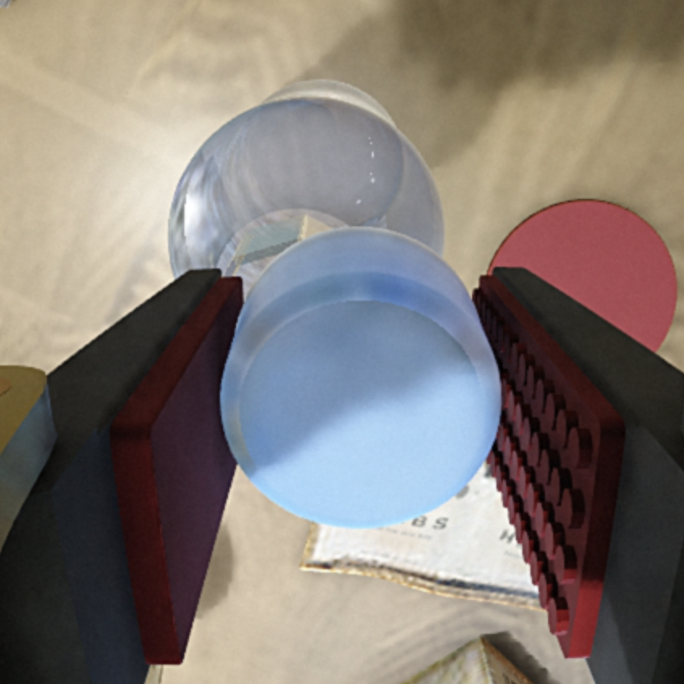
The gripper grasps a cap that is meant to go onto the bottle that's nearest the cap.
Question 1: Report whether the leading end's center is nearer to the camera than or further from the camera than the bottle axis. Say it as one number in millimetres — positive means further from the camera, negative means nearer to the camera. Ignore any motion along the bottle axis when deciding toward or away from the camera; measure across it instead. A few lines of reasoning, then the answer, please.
Leading end at (358, 342), bottle at (291, 325)
Gap along the axis ≈ 13.6 mm
Pushed straight on, it lands at (355, 311)
Its miss has a component of 16.9 px nearer to the camera
Scale that way ≈ 6.38 px/mm
Offset = 16.9 / 6.38 = 2.6 mm
=> -2.6
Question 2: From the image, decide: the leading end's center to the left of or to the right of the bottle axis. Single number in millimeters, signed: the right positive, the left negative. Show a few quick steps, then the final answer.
Leading end at (358, 342), bottle at (291, 325)
Gap along the axis ≈ 13.6 mm
Pushed straight on, it lands at (355, 311)
Its miss has a component of 63.8 px to the right
Scale that way ≈ 6.75 px/mm
Offset = 63.8 / 6.75 = 9.5 mm
=> 9.5
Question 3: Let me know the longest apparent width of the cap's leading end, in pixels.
240
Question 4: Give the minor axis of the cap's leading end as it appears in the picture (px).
222
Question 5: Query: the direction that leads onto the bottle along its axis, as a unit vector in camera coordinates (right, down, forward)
[-0.04, -0.49, 0.87]
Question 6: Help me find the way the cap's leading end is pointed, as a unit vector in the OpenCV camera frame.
[-0.03, -0.50, 0.86]
